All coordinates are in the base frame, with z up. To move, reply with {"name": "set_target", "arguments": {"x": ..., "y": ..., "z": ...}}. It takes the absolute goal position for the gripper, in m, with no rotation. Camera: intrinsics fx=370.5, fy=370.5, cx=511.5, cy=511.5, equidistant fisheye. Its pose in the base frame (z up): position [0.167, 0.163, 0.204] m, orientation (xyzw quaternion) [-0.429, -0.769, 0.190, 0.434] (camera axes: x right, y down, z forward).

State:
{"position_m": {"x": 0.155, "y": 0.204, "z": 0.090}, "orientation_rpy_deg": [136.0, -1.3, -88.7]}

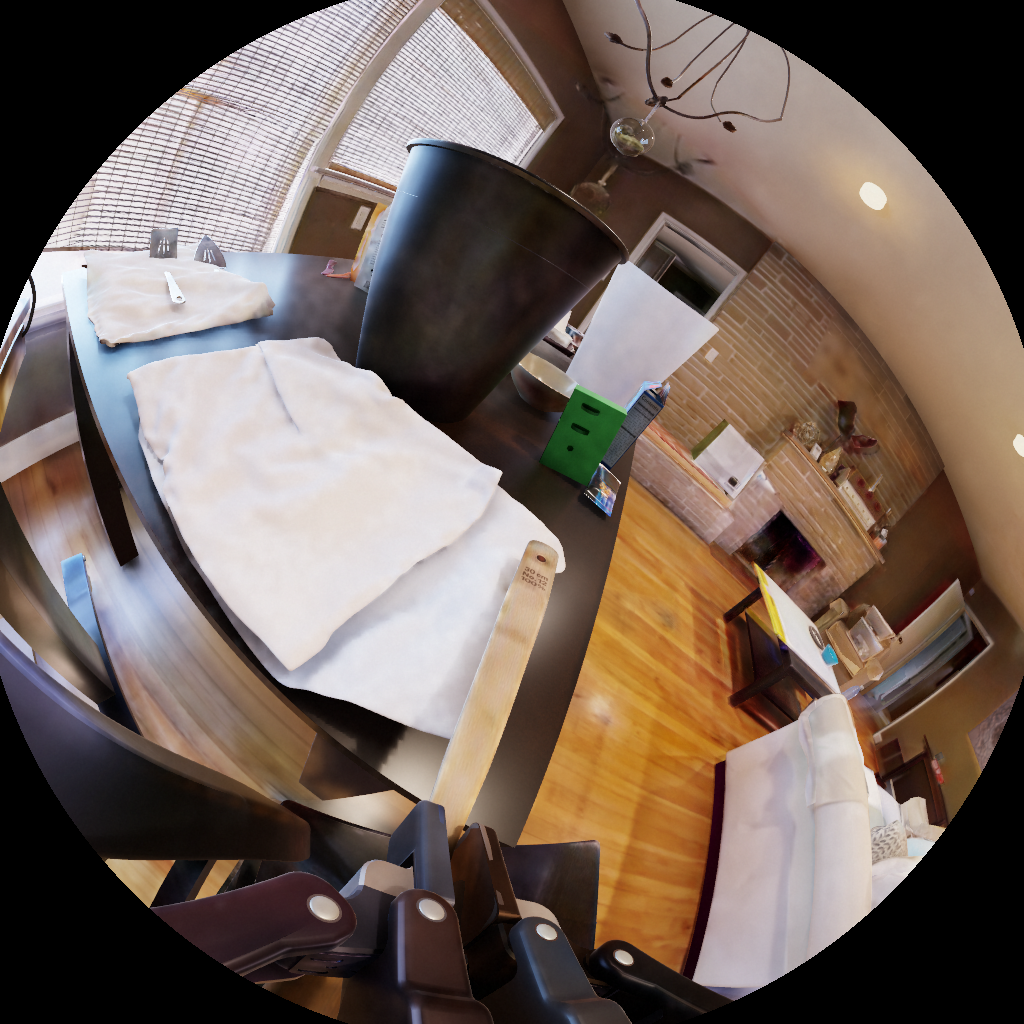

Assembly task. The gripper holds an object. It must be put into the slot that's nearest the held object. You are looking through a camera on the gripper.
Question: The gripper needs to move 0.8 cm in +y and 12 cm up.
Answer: {"name": "set_target", "arguments": {"x": 0.155, "y": 0.212, "z": 0.210}}
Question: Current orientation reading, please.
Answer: [136.0, -1.3, -88.7]
